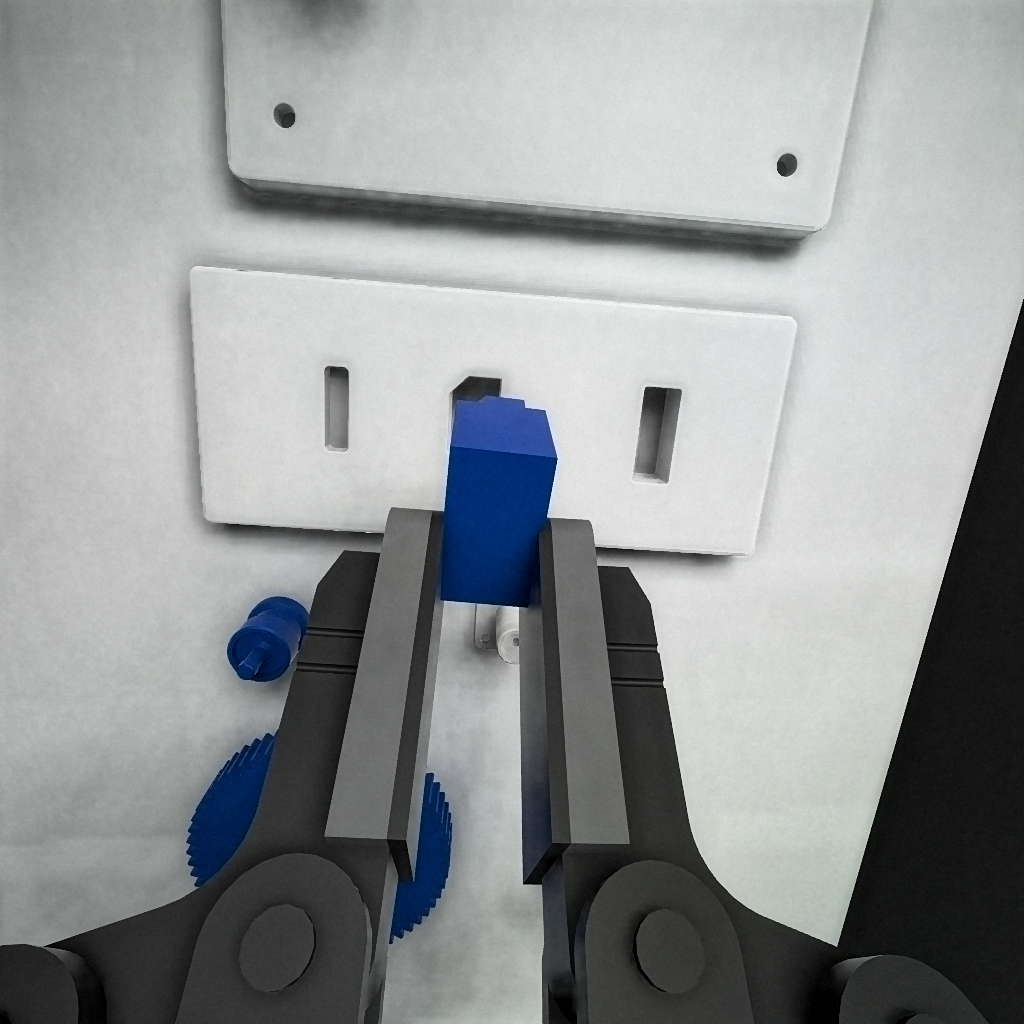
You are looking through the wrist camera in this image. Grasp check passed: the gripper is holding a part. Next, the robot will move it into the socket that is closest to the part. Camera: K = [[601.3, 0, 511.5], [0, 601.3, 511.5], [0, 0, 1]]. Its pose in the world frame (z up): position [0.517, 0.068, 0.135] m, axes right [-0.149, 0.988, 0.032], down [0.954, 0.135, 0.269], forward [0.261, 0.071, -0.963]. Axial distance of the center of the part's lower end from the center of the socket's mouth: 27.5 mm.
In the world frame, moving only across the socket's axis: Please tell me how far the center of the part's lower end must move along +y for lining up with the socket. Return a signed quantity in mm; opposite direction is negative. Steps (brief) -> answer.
Move right ≈ -3.7 mm, along [-0.15, 0.99, 0.00]
Move down in the image ≈ -0.1 mm, along [0.99, 0.15, 0.00]
y: -3.7 × 0.99 + -0.1 × 0.15 = -3.7 mm
Answer: -3.7
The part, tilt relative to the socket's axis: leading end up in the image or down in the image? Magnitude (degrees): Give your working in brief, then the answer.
Leading end at (492, 447)
20 mm back along its center line: (492, 508)
If it were straight, that would be at (492, 474)
The difference has a component of 35.1 px down in the image
At about 7.72 px/mm, that's 35.1 / 7.72 = 4.5 mm
Its rear end leans asin(4.5 / 20) = 13° that way, so its leading end points up in the image
Answer: 13° up
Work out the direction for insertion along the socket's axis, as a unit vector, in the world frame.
[0.00, 0.00, -1.00]
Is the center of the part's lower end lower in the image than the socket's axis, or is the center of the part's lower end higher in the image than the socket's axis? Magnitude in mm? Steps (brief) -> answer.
Leading end at (492, 447), socket at (473, 424)
Gap along the axis ≈ 27.5 mm
Pushed straight in, it lands at (491, 424)
Its miss has a component of 0.4 px down in the image
Scale that way ≈ 5.0 px/mm
Offset = 0.4 / 5.0 = 0.1 mm
Answer: 0.1 mm lower
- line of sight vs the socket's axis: 8°
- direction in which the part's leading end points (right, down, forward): [-0.03, -0.48, 0.88]
